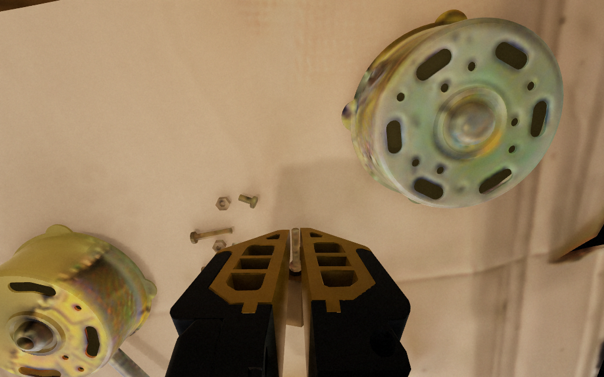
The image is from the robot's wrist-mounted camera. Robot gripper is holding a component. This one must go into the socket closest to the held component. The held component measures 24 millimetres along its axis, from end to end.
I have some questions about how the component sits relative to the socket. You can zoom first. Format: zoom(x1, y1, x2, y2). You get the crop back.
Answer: zoom(250, 200, 350, 300)
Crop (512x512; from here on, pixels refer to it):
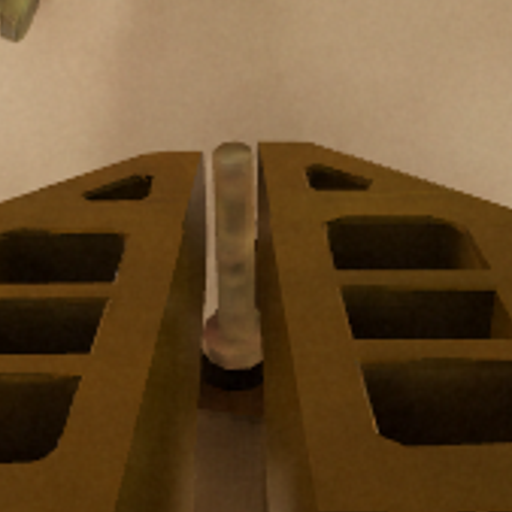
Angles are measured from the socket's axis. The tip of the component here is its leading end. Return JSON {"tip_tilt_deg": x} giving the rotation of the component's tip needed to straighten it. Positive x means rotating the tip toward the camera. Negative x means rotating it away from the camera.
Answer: {"tip_tilt_deg": 8}
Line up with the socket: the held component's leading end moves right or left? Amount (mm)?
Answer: Left, 0.1 mm
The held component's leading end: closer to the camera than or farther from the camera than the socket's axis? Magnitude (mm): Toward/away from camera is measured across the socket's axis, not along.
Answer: Farther, 0.6 mm
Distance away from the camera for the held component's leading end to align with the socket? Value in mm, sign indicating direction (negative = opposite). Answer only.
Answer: -0.6
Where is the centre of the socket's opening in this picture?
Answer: (236, 367)
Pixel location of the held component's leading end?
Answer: (237, 345)
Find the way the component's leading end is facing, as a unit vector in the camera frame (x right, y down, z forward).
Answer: [0.01, 0.89, 0.45]
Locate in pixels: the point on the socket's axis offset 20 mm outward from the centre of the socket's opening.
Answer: (234, 187)
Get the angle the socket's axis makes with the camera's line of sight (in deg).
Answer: 54°
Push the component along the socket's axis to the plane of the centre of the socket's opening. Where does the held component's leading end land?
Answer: (237, 363)
